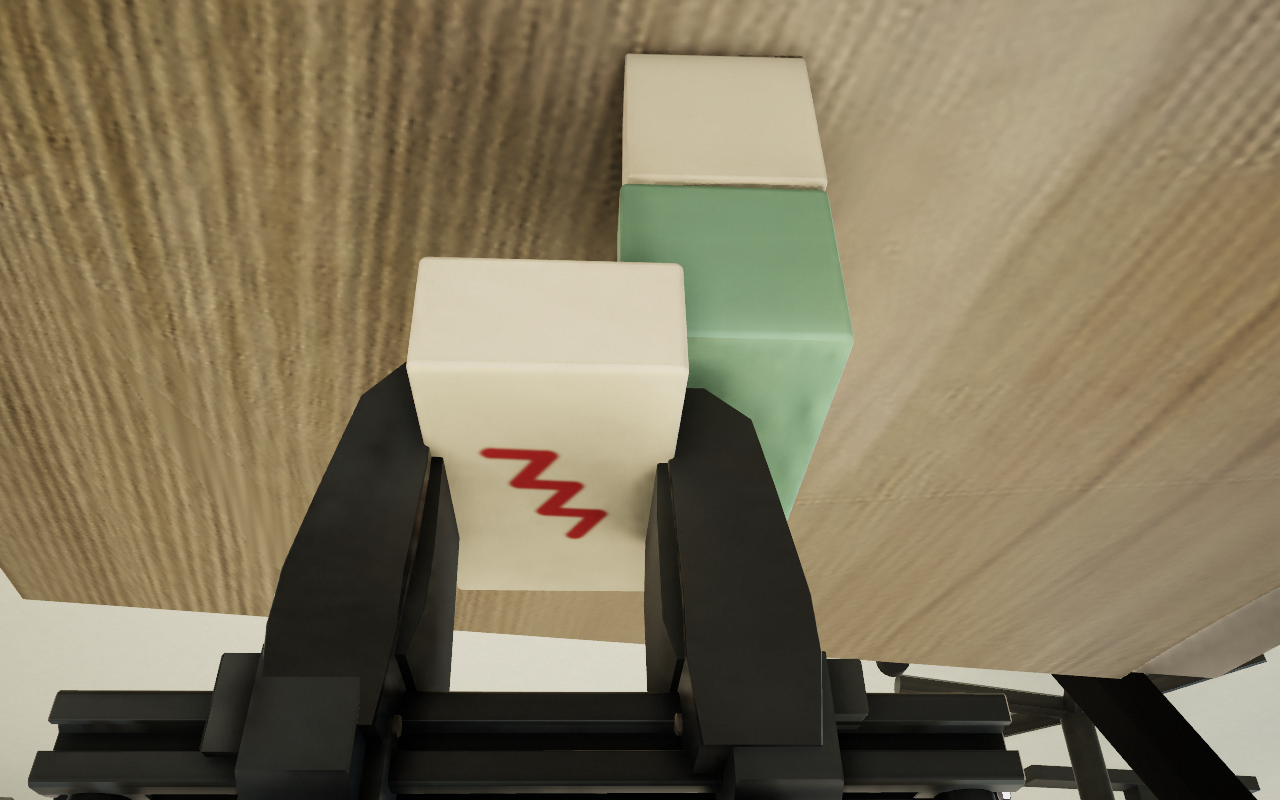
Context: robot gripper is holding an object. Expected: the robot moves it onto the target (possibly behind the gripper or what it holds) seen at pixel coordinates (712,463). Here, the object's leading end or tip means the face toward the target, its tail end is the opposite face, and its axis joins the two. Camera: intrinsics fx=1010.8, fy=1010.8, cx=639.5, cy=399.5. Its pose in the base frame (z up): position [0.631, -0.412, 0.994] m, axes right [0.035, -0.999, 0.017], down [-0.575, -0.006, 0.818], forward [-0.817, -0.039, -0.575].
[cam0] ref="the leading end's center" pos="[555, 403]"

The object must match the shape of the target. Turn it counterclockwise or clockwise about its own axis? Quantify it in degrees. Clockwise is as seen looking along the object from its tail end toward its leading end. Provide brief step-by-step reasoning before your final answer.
Across its leading end, its midline runs from [445, 401] to [664, 405]
Matched to the target, that would run from [445, 402] to [664, 405]
So it's rolled about 0°
Answer: 0 degrees
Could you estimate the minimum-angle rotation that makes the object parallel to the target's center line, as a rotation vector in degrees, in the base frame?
[0, 3, 0]
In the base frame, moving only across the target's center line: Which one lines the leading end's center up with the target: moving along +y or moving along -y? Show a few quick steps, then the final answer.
Move right ≈ 22.2 mm, along [0.05, -1.00, 0.00]
Move farther from the camera ≈ 20.3 mm, along [-1.00, -0.05, 0.00]
y: 22.2 × -1.0 + 20.3 × -0.05 = -23.2 mm
Answer: -y
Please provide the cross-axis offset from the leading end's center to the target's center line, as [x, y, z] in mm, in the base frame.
[-19.2, -23.1, 0.0]
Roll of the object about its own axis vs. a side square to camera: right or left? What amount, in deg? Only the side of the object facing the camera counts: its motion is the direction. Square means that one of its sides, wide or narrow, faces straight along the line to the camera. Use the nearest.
1 degree left
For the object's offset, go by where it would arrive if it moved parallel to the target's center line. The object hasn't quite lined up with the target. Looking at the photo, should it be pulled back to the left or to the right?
It should be pulled back to the right.
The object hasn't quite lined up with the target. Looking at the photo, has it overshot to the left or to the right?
It has overshot to the left.
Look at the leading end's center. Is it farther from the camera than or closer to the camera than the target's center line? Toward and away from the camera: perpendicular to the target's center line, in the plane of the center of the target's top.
closer
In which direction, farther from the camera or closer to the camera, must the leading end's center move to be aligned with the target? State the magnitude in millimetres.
20.3 mm farther
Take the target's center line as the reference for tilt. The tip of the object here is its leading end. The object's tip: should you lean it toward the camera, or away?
away
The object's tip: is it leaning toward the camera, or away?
toward
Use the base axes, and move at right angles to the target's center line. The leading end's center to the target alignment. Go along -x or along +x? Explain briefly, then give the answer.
Move right ≈ 22.2 mm, along [0.05, -1.00, 0.00]
Move farther from the camera ≈ 20.3 mm, along [-1.00, -0.05, 0.00]
x: 22.2 × 0.05 + 20.3 × -1.0 = -19.2 mm
Answer: -x
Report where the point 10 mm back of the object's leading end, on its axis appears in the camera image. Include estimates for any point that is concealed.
[554, 468]
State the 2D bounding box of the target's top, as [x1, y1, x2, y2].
[604, 334, 859, 554]
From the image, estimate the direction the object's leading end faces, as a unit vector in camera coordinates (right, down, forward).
[-0.02, -0.84, 0.54]
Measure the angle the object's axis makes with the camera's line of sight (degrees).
58
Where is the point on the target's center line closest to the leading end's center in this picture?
[713, 477]
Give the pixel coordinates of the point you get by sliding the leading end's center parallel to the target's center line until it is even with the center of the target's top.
[556, 388]
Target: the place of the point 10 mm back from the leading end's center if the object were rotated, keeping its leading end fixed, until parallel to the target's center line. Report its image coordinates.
[553, 467]
